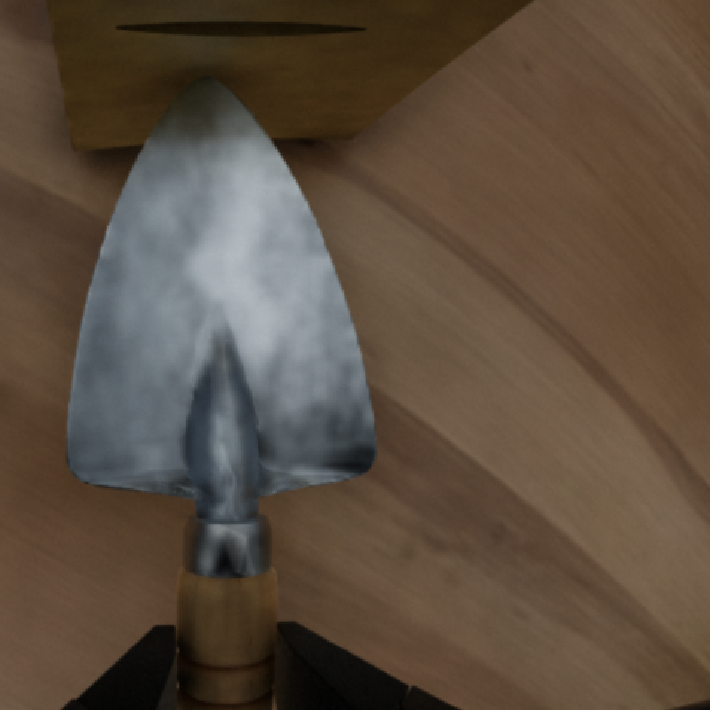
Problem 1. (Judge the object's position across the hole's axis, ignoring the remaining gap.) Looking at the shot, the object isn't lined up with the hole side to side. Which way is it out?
Left
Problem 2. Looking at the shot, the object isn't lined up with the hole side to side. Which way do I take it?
Right
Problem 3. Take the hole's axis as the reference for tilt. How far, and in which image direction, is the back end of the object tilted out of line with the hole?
4° to the left
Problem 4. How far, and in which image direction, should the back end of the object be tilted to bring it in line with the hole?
4° to the right
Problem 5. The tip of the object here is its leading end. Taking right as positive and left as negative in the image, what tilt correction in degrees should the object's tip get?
-4°
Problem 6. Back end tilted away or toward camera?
toward
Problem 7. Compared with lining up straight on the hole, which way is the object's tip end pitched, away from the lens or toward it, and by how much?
Away from the lens, 7°
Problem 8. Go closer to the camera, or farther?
Closer.
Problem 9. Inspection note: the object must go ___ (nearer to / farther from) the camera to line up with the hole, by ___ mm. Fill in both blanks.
Nearer to, 14.7 mm
